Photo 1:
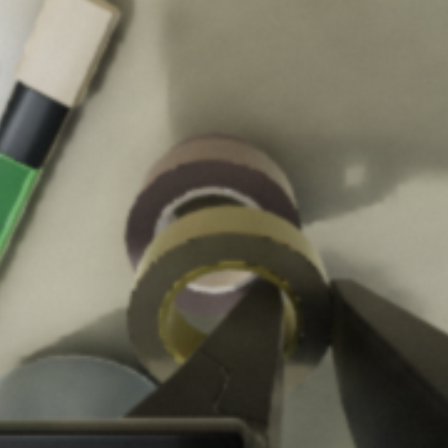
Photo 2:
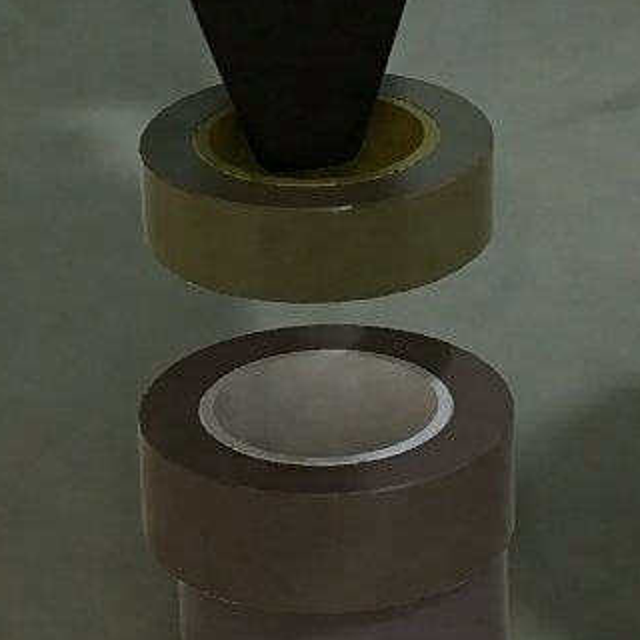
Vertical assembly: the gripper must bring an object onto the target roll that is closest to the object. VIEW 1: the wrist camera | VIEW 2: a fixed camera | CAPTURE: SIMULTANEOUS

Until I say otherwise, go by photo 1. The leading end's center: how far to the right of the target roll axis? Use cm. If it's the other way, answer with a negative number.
+0.38
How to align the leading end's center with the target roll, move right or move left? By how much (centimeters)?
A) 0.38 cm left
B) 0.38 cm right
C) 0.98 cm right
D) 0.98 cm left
A
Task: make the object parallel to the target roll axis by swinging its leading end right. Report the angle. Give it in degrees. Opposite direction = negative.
0
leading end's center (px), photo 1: (230, 290)
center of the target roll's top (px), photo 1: (213, 242)
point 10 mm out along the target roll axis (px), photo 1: (212, 265)
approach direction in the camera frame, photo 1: [0.00, -0.38, 0.92]
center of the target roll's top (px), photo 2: (325, 404)
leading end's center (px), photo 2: (319, 230)
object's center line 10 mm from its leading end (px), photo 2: (316, 144)
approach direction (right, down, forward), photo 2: [0.01, 0.89, 0.46]
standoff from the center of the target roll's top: 1.93 cm
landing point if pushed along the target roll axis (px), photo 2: (324, 389)
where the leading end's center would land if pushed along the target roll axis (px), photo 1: (230, 242)
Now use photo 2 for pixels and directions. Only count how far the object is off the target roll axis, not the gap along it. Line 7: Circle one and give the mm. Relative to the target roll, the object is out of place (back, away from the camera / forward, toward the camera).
Back, away from the camera, 3.8 mm
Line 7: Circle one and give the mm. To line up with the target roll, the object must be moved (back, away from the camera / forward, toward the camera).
Forward, toward the camera, 3.8 mm
